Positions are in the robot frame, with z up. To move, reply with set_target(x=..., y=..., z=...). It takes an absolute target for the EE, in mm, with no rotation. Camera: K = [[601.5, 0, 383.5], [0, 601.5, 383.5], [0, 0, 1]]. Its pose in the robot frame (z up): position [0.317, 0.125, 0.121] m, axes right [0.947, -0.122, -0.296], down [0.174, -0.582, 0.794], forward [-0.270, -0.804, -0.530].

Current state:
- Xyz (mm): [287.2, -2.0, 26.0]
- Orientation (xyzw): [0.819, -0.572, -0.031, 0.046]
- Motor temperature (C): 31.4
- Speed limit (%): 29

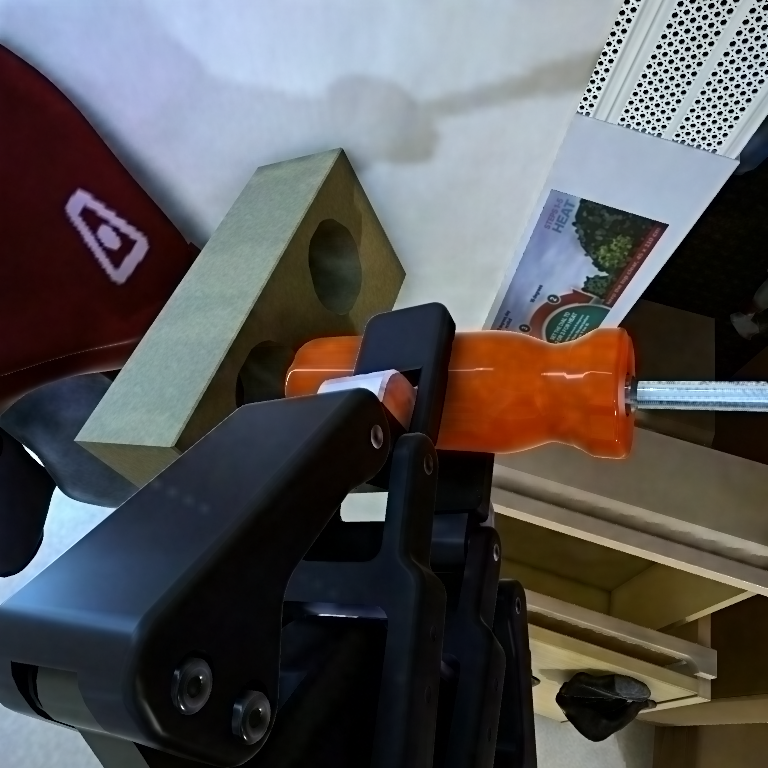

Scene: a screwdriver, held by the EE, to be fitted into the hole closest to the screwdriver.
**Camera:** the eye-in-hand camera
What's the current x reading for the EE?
287.2 mm

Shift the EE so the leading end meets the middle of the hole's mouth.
set_target(x=279.7, y=1.4, z=32.2)
